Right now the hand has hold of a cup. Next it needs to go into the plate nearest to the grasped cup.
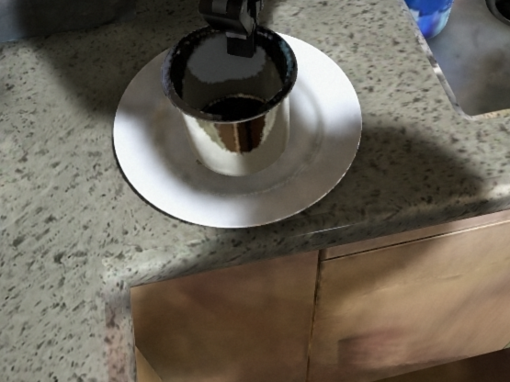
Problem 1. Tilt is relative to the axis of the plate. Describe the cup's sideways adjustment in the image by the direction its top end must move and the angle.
Right, 2°
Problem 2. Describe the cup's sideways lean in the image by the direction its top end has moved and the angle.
Left, 2°
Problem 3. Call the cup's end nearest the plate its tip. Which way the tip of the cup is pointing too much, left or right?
It points too much to the right.
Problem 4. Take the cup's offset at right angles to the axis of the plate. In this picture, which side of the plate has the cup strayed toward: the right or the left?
It has strayed toward the right.
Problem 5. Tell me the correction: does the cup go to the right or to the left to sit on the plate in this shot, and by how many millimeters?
To the left, 2.1 millimeters
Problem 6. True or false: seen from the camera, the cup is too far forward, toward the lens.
True
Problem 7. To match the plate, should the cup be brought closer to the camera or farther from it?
Farther
